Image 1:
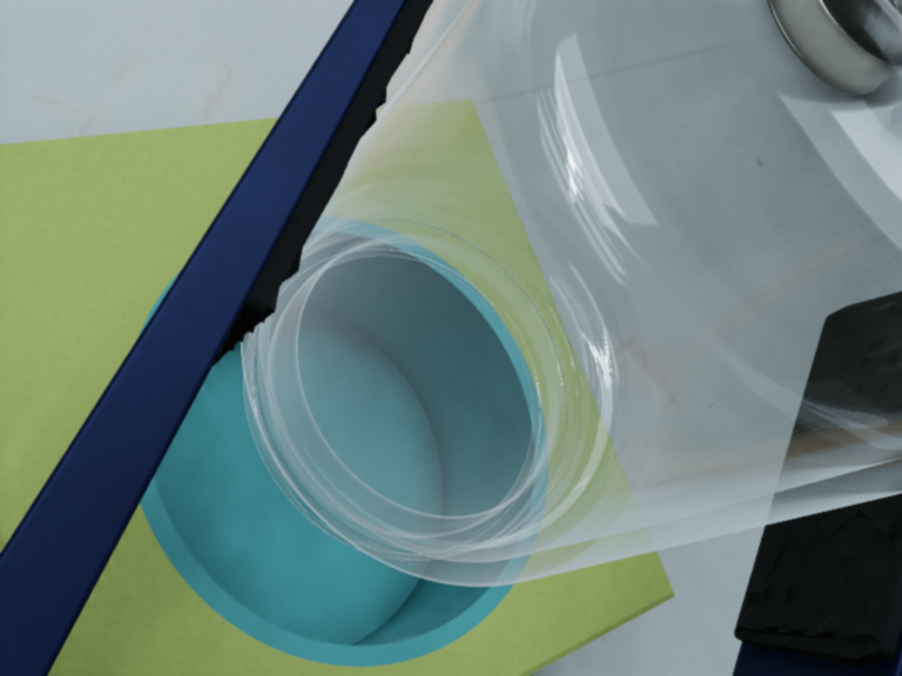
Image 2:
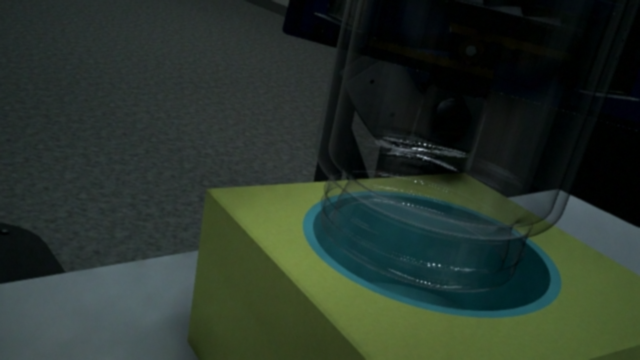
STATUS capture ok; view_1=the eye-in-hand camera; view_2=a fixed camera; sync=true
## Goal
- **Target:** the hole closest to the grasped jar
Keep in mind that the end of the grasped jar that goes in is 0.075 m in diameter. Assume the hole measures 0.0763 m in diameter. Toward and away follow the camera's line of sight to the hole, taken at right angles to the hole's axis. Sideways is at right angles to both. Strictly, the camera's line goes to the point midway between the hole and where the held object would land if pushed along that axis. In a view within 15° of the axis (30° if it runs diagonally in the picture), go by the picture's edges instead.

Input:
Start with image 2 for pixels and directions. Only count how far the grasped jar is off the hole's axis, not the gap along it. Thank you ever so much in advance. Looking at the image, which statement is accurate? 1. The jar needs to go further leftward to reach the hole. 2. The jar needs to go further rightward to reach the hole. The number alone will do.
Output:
2
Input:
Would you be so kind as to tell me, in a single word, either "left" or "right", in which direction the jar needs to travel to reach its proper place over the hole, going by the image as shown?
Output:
right
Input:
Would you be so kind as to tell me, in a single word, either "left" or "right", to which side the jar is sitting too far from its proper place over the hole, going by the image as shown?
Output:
left
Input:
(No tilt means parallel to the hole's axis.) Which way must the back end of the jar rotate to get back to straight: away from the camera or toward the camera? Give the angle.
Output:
Toward the camera, 1.7°
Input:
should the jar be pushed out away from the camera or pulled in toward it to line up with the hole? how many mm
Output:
pushed out away from the camera, 8.3 mm
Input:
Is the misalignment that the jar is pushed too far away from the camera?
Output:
No
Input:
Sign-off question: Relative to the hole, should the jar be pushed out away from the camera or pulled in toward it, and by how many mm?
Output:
Out away from the camera, 8.3 mm
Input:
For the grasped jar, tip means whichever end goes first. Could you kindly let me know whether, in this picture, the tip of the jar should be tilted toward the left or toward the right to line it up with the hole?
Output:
The tip should be tilted toward the right.
